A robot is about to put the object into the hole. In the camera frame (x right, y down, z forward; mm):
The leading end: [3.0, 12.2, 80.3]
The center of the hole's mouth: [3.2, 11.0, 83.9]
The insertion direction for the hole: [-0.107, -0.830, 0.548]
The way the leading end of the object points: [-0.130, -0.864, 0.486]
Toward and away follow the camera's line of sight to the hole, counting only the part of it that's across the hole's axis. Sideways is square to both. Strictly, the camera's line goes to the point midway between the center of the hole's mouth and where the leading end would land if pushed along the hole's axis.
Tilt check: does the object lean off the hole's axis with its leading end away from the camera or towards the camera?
Towards
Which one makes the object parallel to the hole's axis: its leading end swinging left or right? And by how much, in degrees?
1° right
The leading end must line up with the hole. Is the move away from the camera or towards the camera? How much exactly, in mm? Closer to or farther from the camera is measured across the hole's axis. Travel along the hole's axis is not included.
2.4 mm away
